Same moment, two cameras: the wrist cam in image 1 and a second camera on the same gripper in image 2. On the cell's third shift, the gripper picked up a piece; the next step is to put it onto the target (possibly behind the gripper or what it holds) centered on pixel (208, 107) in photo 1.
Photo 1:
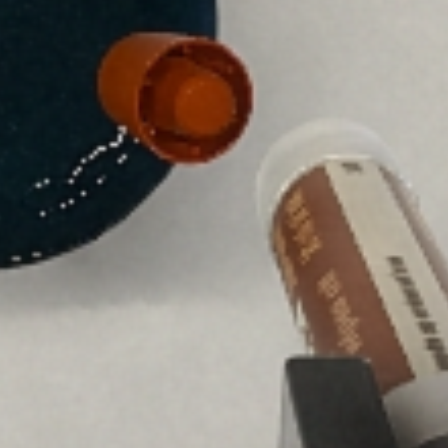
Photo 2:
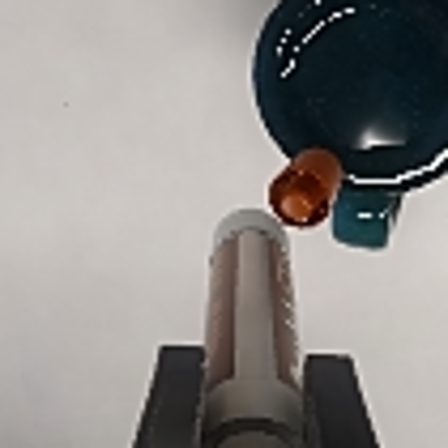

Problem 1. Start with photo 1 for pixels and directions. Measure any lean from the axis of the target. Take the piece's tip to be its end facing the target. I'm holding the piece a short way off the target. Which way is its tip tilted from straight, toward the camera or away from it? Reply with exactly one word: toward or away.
away

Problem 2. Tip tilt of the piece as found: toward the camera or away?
As found, the tip is tilted 13° away from the camera.

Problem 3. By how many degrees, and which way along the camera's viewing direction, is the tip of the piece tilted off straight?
13° away from the camera

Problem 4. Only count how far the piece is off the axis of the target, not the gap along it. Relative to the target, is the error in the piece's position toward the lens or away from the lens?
Away from the lens

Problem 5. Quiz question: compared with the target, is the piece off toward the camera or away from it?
Away from it

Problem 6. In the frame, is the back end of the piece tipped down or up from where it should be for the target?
down

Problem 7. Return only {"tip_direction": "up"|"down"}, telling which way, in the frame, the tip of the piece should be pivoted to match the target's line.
{"tip_direction": "down"}

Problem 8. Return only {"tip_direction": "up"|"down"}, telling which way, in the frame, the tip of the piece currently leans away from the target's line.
{"tip_direction": "up"}

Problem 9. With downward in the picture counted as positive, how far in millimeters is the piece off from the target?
+3.9 mm
